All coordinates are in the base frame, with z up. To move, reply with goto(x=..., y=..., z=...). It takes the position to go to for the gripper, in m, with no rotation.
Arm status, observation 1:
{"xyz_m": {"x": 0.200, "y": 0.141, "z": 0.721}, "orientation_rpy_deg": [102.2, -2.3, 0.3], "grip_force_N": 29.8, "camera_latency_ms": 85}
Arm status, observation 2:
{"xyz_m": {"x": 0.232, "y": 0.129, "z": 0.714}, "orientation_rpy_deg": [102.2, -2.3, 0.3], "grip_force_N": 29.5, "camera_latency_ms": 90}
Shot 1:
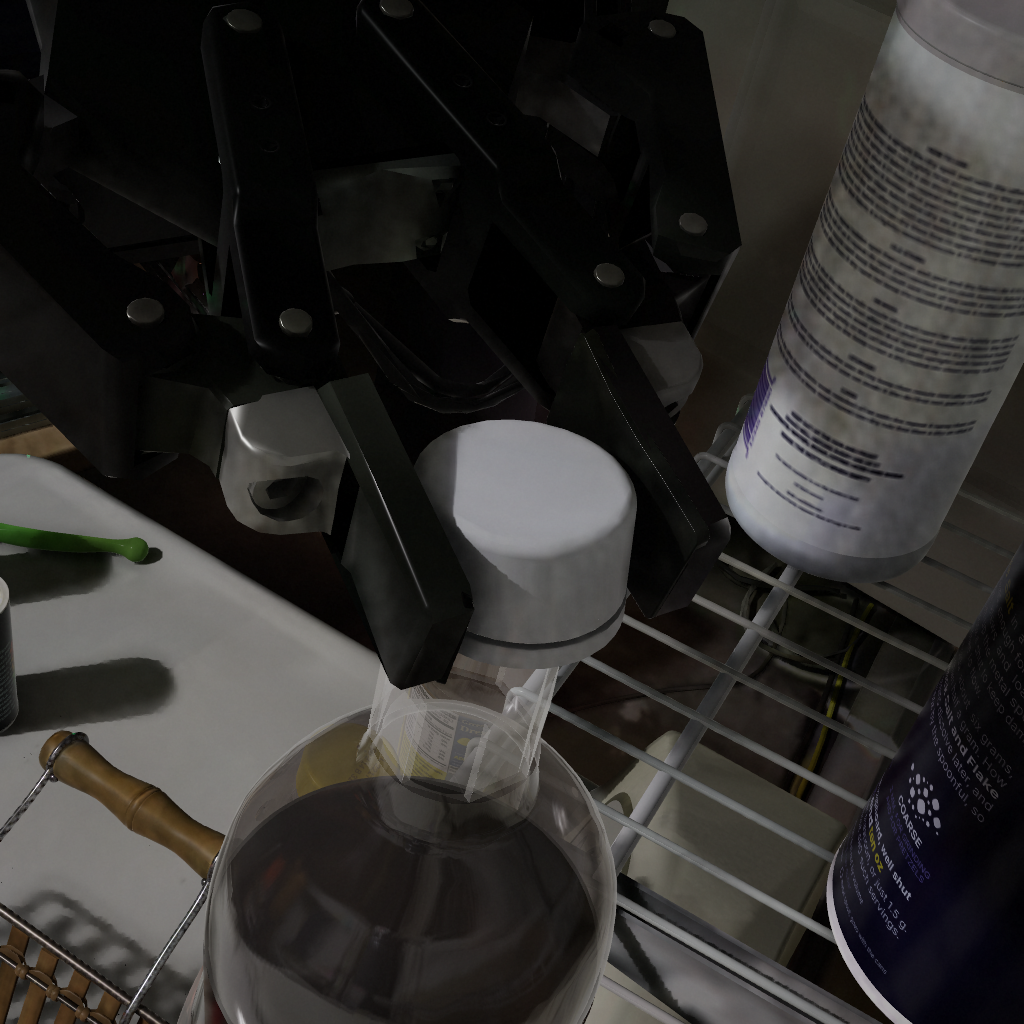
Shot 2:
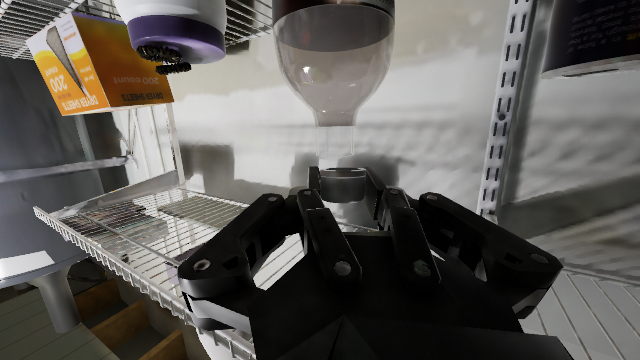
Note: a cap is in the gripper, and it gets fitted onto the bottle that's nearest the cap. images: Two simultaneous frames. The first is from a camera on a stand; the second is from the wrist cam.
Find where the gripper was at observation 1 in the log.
{"x": 0.200, "y": 0.141, "z": 0.721}
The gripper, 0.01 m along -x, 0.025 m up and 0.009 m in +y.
goto(x=0.222, y=0.138, z=0.739)
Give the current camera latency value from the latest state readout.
90 ms
